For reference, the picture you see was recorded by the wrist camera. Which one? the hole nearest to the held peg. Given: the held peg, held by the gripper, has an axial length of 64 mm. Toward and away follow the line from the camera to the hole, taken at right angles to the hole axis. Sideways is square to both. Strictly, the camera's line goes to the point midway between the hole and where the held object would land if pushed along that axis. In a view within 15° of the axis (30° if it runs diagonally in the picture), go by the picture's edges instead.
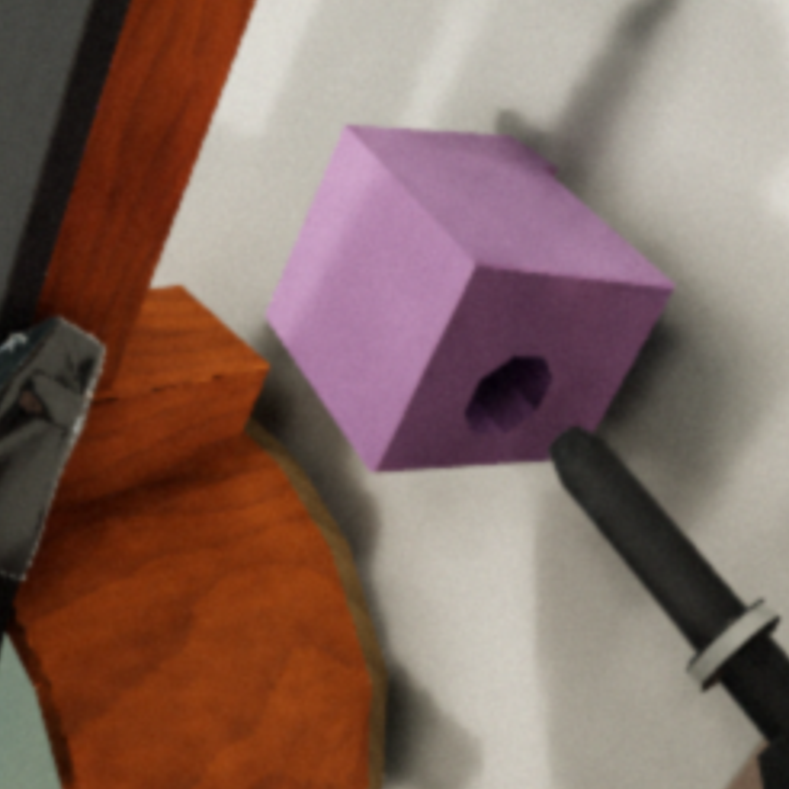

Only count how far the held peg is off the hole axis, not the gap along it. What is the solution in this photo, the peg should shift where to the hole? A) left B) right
A

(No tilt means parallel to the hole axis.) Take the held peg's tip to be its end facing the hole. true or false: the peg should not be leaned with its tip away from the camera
false

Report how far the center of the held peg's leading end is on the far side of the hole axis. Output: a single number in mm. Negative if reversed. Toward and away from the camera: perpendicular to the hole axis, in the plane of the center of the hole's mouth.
-1.7

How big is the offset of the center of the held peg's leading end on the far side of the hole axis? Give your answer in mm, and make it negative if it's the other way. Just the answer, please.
-1.7

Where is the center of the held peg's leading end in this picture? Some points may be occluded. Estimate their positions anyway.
[563, 438]

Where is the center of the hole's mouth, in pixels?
[509, 396]

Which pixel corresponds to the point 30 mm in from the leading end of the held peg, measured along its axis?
[730, 641]

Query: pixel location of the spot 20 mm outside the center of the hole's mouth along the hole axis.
[599, 501]

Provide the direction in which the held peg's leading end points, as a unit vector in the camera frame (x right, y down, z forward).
[-0.62, -0.66, 0.43]

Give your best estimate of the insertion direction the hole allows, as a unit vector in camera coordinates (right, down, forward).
[-0.58, -0.54, 0.61]

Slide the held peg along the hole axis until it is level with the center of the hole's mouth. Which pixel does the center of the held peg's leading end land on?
[513, 381]
